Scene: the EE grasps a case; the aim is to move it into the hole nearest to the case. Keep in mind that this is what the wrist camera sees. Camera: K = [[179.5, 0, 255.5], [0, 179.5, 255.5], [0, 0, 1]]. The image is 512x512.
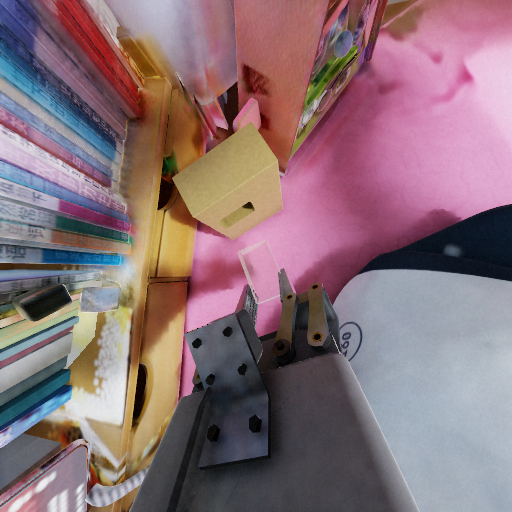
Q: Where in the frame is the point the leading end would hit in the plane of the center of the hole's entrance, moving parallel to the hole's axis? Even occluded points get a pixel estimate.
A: [239, 223]
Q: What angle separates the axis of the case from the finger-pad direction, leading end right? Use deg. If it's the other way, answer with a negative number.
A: -0.3
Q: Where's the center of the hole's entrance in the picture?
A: [237, 216]
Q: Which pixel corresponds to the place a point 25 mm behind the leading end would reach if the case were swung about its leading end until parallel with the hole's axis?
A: [263, 265]
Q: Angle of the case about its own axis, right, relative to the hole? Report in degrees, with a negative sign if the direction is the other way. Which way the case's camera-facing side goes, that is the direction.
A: 3.0
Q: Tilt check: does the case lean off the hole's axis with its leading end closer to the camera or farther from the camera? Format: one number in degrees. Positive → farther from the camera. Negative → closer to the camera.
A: 6.0
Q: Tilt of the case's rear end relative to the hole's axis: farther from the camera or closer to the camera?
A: Closer
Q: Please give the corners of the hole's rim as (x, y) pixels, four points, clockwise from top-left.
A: [216, 222], [250, 200], [255, 210], [226, 229]
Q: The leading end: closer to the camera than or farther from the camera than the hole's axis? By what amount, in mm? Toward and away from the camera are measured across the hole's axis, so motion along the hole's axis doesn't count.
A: Can't tell exactly from this view: somewhere between 17 mm farther and 29 mm farther. I'd look again from closer, or from another side.
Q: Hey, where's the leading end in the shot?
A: [252, 247]
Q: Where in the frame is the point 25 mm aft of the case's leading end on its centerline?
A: [260, 266]
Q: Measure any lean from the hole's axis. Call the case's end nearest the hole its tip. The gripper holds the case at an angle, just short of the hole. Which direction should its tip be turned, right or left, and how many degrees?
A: Left, 8.2 degrees
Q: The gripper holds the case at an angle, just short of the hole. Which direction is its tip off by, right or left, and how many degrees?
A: Right, 8.2 degrees
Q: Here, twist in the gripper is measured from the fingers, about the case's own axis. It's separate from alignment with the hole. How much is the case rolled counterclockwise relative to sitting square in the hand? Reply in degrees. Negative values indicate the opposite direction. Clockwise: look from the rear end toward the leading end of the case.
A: -8.4
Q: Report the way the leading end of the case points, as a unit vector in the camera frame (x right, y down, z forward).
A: [-0.36, -0.89, 0.27]
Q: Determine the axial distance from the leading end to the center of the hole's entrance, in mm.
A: 34
